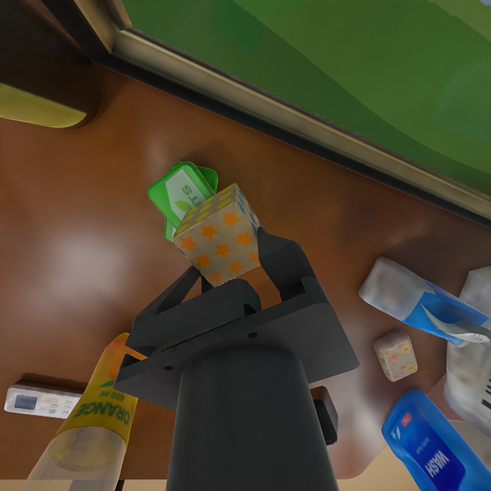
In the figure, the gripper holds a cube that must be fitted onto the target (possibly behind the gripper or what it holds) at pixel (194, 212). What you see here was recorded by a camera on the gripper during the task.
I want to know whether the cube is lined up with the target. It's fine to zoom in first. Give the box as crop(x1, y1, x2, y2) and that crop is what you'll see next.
crop(80, 80, 360, 360)
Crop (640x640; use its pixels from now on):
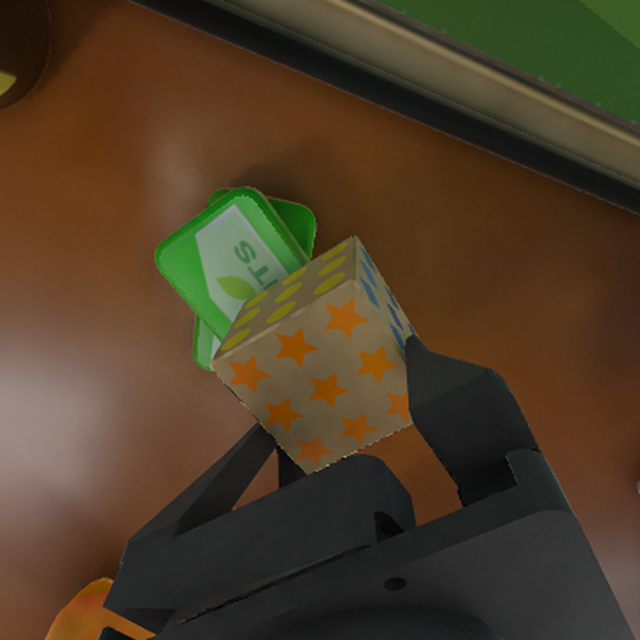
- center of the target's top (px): (261, 302)
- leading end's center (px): (335, 322)
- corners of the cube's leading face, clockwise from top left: (243, 302), (355, 232), (422, 342), (318, 397)
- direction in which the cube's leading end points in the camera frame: [-0.03, -0.50, 0.87]
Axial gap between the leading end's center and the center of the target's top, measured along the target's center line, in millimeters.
Unclear from nearly end-on: probably 0 to 14 mm. A side view would help.
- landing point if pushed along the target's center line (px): (333, 316)
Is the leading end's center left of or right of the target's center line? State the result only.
right
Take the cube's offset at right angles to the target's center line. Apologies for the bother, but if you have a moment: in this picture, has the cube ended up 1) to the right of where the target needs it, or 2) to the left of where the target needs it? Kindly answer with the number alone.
1
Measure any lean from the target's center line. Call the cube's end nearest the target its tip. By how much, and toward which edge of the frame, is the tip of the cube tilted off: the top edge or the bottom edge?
7.8° toward the top edge
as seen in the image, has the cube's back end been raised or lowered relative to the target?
it's been lowered.
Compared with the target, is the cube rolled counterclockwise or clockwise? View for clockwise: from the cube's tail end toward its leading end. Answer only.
clockwise
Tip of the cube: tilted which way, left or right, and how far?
5.9° to the right
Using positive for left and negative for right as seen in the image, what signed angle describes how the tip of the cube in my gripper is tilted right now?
-5.9°
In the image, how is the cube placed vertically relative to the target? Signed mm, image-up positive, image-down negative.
-7.0 mm
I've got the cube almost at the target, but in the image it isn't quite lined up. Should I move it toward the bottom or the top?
top
